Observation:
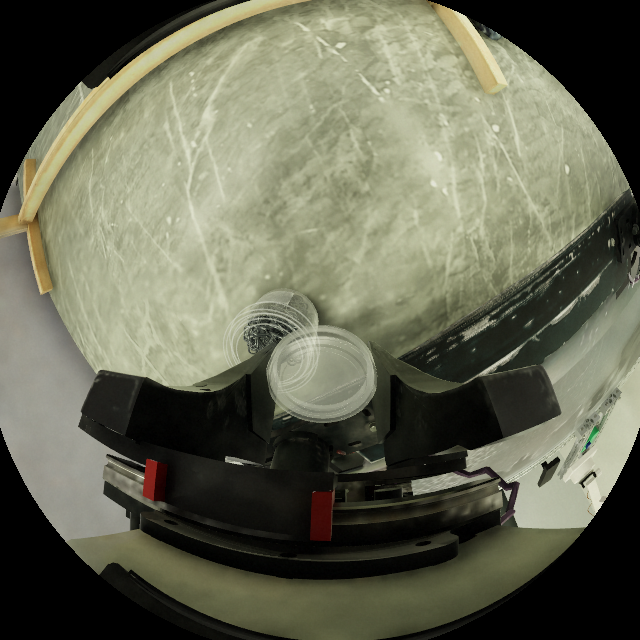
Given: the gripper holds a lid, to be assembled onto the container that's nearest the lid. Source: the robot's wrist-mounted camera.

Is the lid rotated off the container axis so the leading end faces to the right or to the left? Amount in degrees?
0°
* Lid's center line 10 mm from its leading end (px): (321, 383)
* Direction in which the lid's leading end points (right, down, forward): [0.05, -0.39, 0.92]
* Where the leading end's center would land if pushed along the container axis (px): (322, 365)
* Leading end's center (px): (321, 372)
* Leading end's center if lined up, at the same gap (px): (265, 362)
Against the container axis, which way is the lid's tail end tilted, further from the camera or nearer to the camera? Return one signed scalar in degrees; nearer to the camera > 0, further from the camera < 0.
0
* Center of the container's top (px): (268, 356)
